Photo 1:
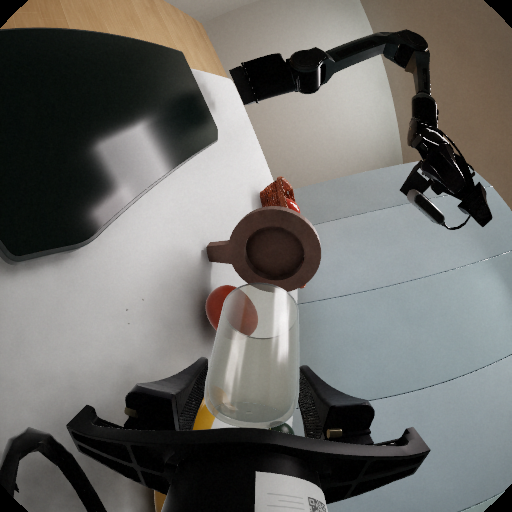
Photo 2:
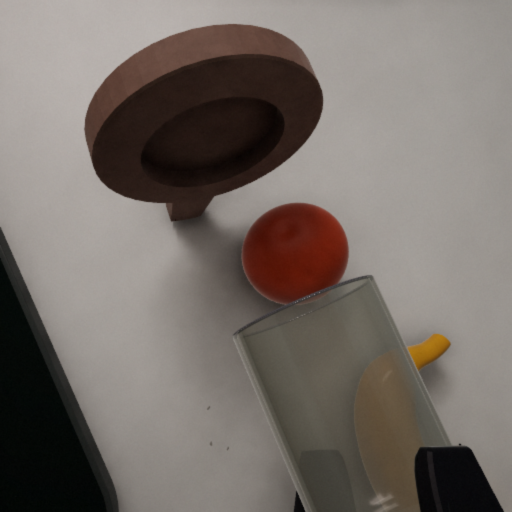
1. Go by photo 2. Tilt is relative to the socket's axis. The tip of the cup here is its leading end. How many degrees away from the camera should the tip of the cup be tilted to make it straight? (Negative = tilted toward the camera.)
-5.5°
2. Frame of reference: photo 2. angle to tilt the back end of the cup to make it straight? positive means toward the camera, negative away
-5.5°
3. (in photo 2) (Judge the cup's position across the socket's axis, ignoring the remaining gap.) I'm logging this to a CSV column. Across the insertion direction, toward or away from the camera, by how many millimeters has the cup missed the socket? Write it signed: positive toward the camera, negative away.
-9
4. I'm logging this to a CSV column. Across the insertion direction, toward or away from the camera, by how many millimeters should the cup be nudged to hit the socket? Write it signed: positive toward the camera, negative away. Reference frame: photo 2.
9
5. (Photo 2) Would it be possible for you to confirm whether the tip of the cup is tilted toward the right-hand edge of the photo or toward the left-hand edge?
It is tilted toward the left-hand edge.
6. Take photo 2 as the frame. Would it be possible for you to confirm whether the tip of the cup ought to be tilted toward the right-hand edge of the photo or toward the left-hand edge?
It ought to be tilted toward the right-hand edge.
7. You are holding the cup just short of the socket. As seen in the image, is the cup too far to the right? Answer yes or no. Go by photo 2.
Yes
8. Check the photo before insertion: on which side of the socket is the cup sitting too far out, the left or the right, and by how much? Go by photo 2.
The right, 12 mm
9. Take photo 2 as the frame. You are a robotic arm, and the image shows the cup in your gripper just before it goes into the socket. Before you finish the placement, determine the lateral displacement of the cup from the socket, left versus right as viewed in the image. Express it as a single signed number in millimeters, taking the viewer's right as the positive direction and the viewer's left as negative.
+12 mm
